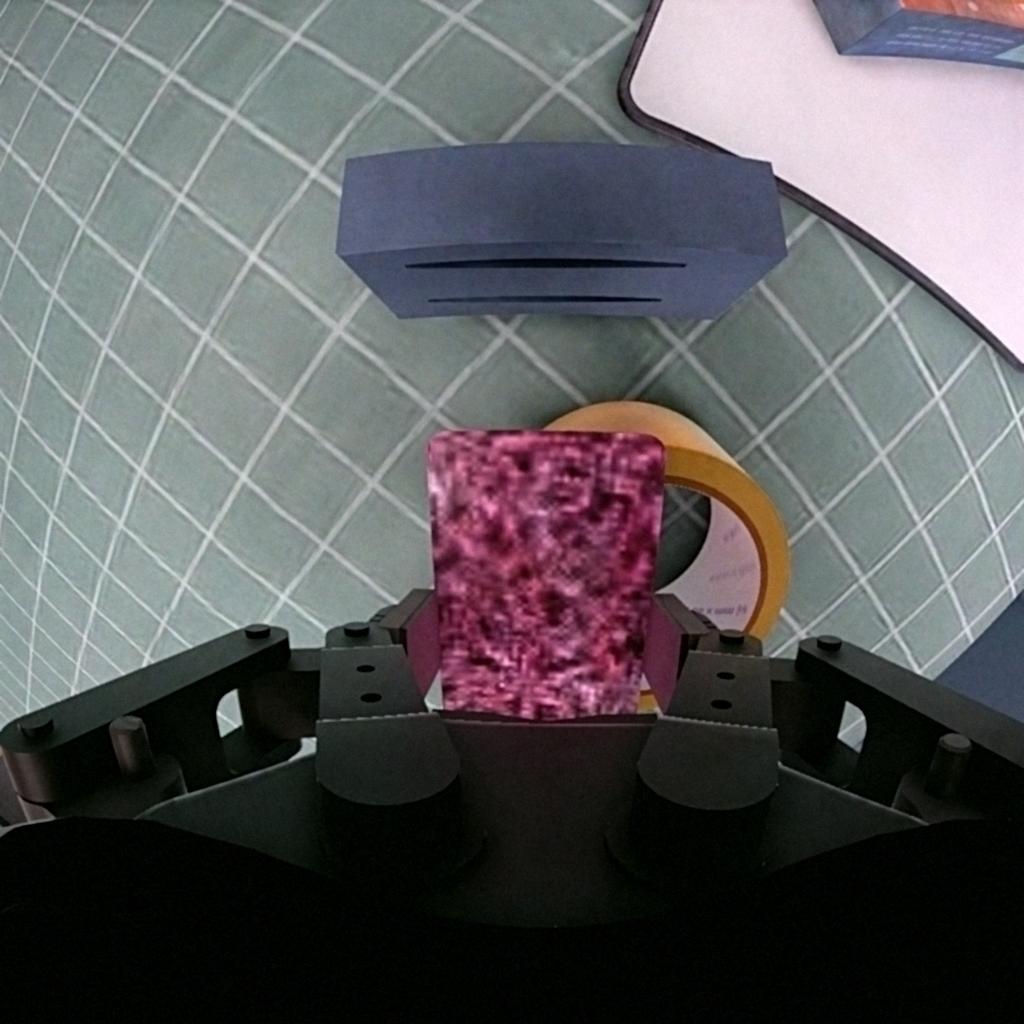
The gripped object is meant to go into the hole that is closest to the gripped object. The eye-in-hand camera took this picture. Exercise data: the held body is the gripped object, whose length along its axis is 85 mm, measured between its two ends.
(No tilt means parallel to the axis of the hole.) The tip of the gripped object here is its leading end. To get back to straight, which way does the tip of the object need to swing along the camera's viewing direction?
Away from the camera

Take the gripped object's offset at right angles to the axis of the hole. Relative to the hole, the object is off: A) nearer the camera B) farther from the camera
A
